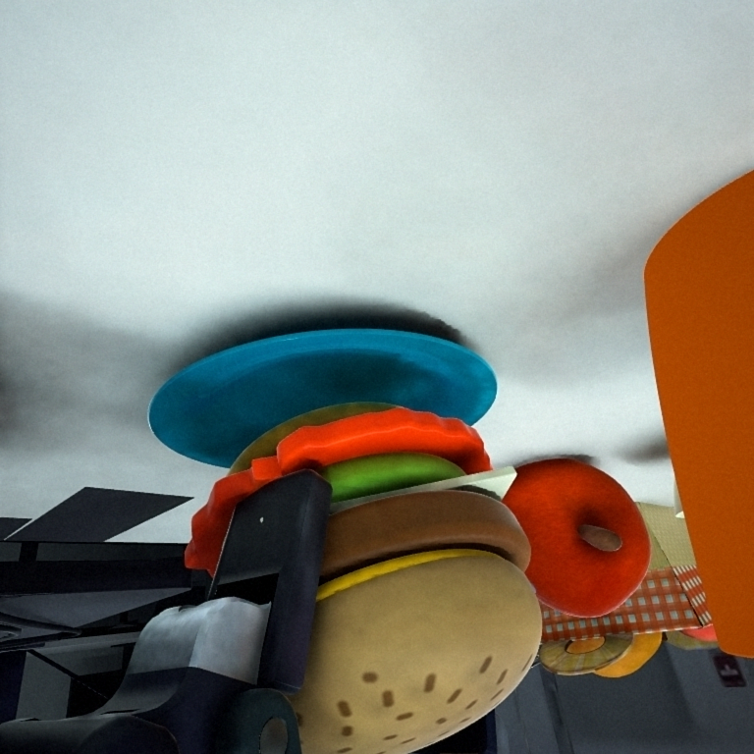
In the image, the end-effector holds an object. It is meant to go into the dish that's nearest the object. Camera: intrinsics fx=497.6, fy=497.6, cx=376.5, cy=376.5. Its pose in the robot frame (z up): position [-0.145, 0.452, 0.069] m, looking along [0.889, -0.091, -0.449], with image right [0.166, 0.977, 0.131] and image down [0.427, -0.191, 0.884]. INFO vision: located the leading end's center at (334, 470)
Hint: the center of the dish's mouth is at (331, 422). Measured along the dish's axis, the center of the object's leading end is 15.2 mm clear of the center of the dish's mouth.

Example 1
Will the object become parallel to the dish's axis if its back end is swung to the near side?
No
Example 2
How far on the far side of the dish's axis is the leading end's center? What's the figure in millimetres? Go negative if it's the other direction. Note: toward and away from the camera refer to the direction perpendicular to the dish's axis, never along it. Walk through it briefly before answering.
Leading end at (334, 470), dish at (331, 422)
Gap along the axis ≈ 15.2 mm
Pushed straight in, it lands at (329, 420)
Its miss has a component of 1.6 px to the near side
Scale that way ≈ 1.28 px/mm
Offset = 1.6 / 1.28 = 1.2 mm
Final answer: -1.2
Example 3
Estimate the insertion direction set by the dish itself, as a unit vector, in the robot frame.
[0.00, 0.00, -1.00]
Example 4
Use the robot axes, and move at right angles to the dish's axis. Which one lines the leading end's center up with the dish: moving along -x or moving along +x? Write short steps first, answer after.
Move right ≈ 0.3 mm, along [0.21, 0.98, 0.00]
Move to the far side ≈ 1.2 mm, along [0.98, -0.21, 0.00]
x: 0.3 × 0.21 + 1.2 × 0.98 = 1.2 mm
Final answer: +x
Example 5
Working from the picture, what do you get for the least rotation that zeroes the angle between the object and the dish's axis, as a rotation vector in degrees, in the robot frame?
[12, 15, 0]
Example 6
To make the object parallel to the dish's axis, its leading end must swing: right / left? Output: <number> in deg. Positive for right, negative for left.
8
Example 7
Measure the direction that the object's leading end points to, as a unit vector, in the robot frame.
[0.25, -0.20, -0.95]
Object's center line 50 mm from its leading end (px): (386, 660)
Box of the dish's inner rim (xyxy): [166, 344, 481, 468]
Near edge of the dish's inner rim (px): (323, 343)
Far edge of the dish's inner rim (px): (335, 467)
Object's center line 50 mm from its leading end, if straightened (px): (354, 675)
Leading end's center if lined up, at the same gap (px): (335, 471)
